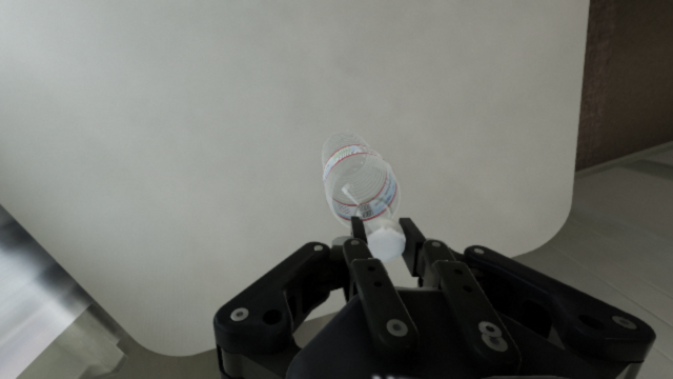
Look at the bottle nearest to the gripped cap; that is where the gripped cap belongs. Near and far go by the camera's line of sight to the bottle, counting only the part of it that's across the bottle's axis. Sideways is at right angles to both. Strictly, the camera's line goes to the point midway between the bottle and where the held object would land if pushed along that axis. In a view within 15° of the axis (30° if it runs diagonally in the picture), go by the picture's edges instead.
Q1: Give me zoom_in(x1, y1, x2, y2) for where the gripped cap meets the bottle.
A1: zoom_in(330, 180, 440, 290)
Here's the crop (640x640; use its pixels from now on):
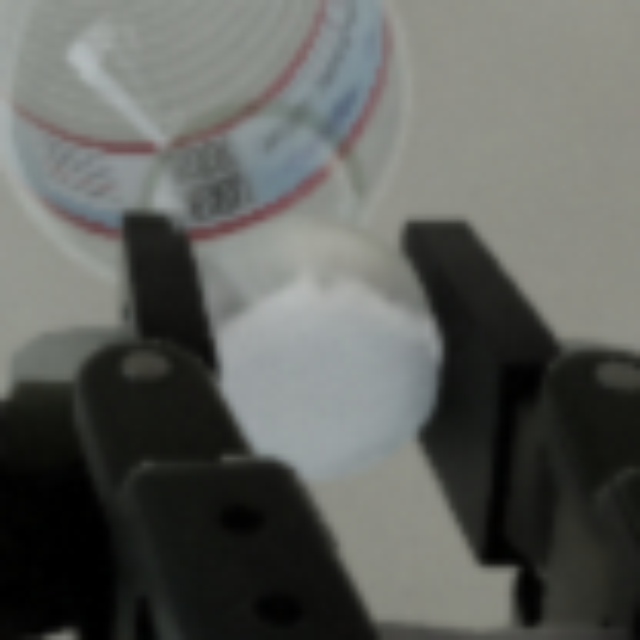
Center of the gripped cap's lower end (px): (297, 322)
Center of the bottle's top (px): (272, 251)
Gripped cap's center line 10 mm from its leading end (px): (313, 375)
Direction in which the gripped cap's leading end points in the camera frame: [0.00, -0.40, 0.92]
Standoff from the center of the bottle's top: 2.9 mm
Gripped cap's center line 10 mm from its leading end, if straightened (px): (321, 374)
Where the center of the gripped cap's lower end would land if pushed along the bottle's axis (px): (291, 308)

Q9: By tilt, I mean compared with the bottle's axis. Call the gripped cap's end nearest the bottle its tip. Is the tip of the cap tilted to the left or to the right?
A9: The tip is tilted to the right.

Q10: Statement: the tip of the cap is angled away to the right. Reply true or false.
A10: true

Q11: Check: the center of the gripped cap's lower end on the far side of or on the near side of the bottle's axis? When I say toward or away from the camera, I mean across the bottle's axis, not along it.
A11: Far side
